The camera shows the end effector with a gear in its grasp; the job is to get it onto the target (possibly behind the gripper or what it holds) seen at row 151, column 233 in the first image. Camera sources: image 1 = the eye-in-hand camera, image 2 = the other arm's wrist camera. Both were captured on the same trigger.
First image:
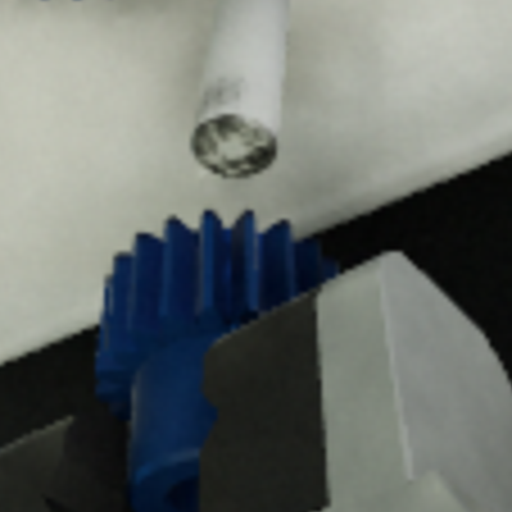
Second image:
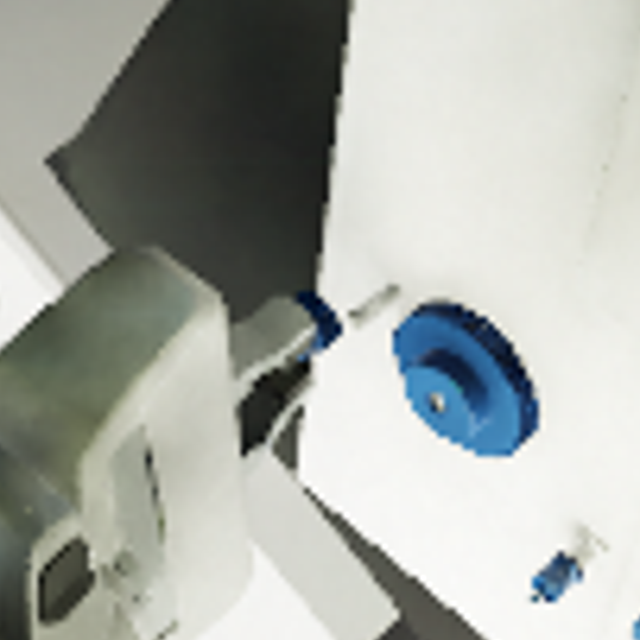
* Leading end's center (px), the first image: (223, 294)
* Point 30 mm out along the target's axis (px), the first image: (191, 468)
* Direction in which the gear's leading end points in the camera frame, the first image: [0.03, -0.75, 0.66]
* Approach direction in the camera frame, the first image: [0.13, -0.81, 0.57]
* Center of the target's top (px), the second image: (353, 322)
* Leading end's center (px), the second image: (322, 312)
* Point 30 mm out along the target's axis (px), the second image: (294, 366)
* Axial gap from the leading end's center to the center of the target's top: 8.9 mm
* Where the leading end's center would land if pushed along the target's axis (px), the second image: (340, 299)
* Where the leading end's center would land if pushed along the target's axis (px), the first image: (232, 218)

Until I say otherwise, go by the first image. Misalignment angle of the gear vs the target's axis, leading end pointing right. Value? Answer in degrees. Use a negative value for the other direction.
-5

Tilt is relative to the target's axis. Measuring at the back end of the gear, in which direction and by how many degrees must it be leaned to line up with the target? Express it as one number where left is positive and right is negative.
+5°

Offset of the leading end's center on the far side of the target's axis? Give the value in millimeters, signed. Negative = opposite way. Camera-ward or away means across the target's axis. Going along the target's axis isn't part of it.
9.3

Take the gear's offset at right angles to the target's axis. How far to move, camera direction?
9.3 mm toward the camera.

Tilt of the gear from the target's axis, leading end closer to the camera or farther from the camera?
Farther

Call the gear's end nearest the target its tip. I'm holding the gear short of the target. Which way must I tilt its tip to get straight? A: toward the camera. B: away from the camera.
A
